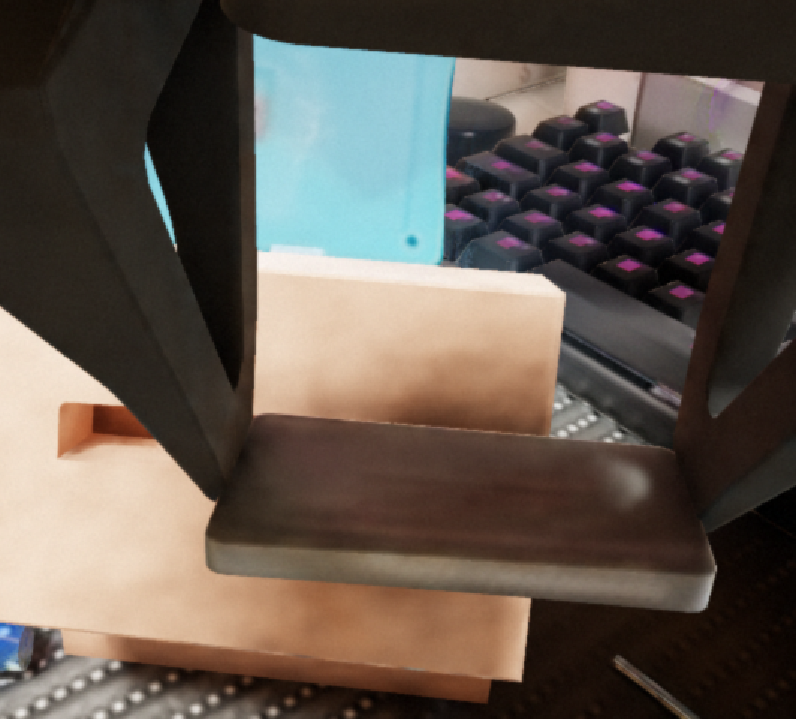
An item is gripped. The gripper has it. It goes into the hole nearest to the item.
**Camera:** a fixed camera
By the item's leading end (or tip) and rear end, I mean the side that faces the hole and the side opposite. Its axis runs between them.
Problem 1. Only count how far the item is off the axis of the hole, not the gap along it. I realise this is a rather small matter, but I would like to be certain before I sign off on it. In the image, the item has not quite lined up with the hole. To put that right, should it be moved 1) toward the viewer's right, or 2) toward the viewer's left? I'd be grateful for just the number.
2

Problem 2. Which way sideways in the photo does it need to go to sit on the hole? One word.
left

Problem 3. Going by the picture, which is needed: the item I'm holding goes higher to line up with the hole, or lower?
lower

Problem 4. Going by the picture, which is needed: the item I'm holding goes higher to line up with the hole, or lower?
lower

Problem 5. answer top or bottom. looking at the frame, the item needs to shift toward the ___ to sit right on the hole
bottom

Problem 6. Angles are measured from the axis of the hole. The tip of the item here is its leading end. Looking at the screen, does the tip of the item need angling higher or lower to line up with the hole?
Lower

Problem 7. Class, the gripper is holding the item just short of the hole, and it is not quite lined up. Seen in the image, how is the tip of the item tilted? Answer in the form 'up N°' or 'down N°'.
up 16.4°
